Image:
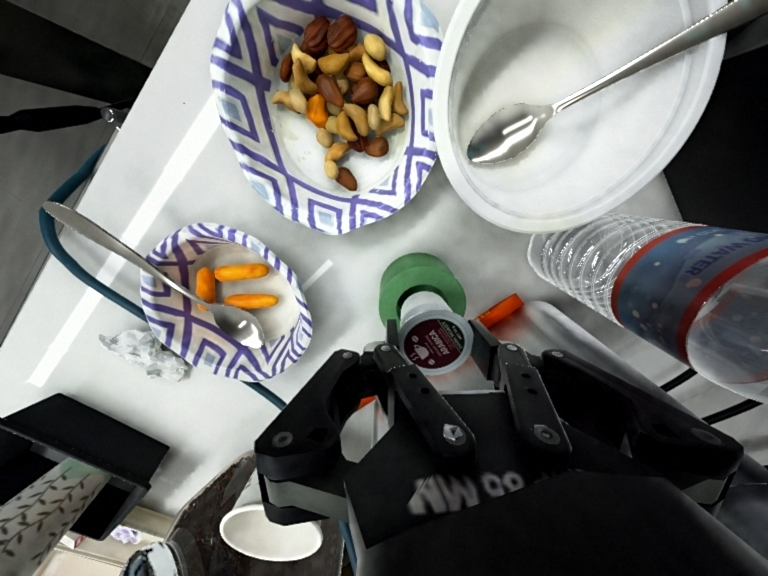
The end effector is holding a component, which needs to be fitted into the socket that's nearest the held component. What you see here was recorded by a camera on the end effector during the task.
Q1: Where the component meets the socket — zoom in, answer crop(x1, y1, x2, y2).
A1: crop(370, 260, 470, 360)
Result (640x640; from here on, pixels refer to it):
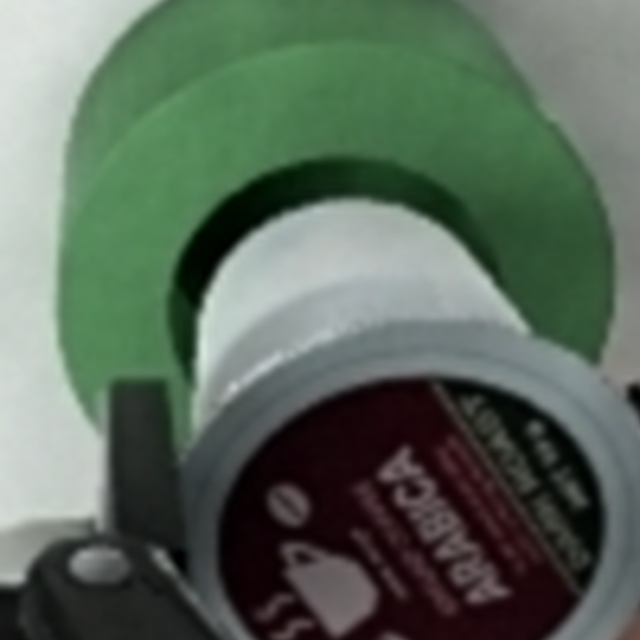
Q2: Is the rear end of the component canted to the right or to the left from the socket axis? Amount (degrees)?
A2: 1° right
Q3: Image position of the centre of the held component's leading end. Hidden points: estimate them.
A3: (343, 328)
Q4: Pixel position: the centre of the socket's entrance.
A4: (334, 309)
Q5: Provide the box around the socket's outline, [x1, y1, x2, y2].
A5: [167, 156, 500, 451]
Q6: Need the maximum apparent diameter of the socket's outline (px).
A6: 336
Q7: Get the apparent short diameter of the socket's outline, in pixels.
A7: 292
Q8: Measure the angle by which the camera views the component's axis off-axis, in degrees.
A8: 30
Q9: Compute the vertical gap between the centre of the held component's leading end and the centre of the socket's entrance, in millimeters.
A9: 9
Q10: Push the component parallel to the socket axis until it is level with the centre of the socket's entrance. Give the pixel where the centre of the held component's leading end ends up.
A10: (333, 294)
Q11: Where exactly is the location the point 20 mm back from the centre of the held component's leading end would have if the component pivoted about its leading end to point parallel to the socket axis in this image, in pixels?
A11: (366, 412)
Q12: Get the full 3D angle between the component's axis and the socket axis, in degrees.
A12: 1
